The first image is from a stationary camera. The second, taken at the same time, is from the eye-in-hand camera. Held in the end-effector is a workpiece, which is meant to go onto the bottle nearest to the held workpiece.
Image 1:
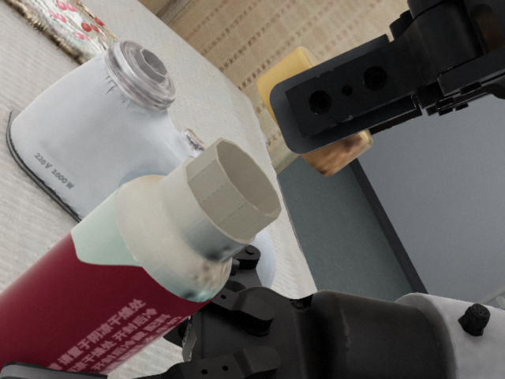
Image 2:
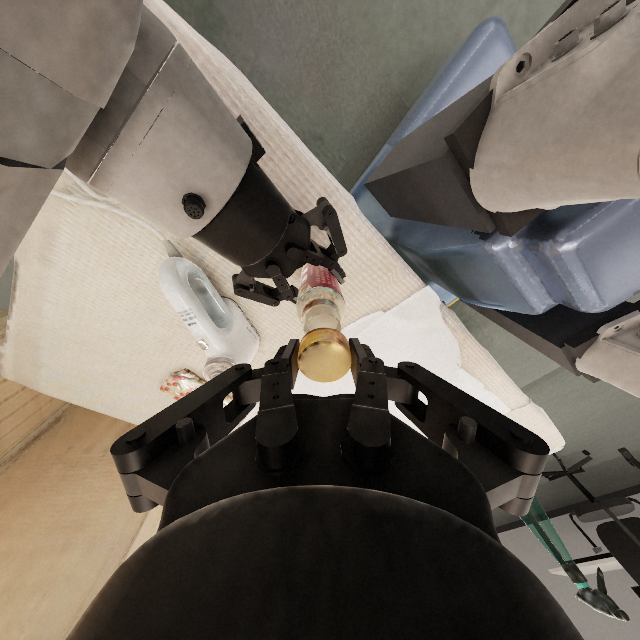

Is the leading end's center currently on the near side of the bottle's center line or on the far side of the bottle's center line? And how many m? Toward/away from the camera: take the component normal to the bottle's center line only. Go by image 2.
Far side, 0.0033 m
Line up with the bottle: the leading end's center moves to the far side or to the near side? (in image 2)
Near side
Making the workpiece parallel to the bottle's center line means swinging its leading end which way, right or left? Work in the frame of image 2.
Left
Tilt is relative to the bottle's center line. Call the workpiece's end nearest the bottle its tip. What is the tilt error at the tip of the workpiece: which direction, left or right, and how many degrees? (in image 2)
Right, 4°
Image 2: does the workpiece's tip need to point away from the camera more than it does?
no
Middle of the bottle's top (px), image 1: (249, 177)
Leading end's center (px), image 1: (293, 128)
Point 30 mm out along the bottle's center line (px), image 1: (315, 123)
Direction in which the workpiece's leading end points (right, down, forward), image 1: [-0.77, 0.57, 0.29]
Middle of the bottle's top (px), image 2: (322, 329)
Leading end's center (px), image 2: (324, 348)
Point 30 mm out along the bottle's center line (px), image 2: (324, 350)
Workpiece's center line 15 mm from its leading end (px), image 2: (324, 360)
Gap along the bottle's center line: 0.0234 m
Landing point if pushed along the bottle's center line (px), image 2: (322, 332)
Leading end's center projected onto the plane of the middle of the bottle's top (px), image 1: (243, 169)
